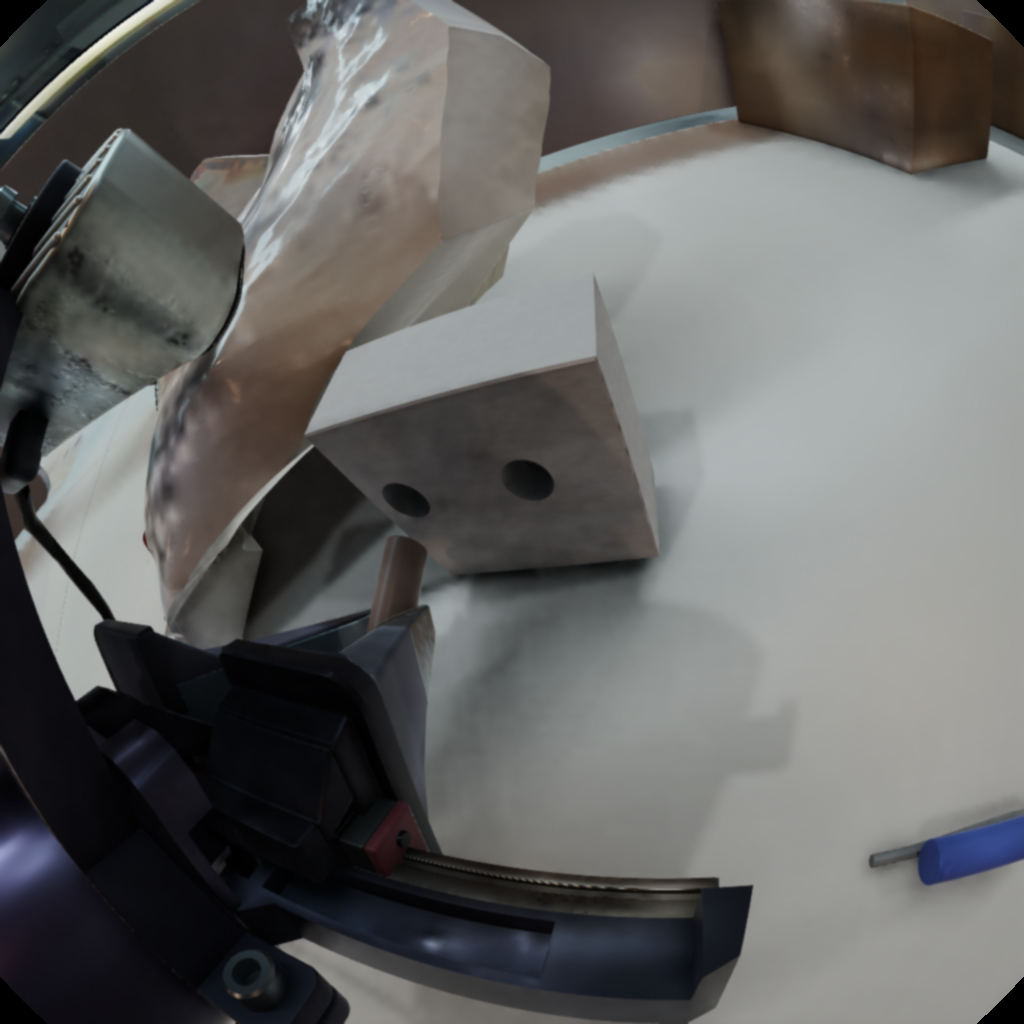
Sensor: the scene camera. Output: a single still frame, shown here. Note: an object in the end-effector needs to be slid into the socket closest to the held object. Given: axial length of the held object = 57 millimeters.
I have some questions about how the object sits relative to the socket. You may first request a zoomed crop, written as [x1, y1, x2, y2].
[310, 430, 500, 620]
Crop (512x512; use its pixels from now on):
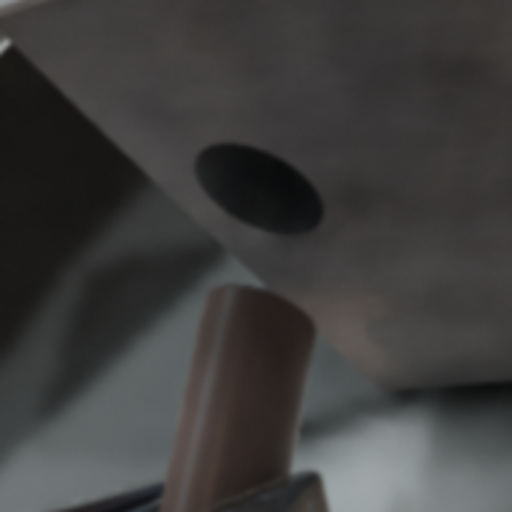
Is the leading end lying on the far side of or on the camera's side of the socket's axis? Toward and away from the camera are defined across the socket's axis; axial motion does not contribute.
Far side
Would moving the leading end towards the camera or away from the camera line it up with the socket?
Towards
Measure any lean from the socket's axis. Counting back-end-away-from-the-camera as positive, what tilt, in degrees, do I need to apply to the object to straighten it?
-4 degrees
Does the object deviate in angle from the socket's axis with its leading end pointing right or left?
Left
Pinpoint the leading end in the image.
(262, 312)
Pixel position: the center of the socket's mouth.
(259, 191)
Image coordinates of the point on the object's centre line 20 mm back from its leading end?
(231, 475)
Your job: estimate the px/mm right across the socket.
8.8
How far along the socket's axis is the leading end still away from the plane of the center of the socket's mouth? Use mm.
10 mm
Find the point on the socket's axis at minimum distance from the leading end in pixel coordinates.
(239, 264)
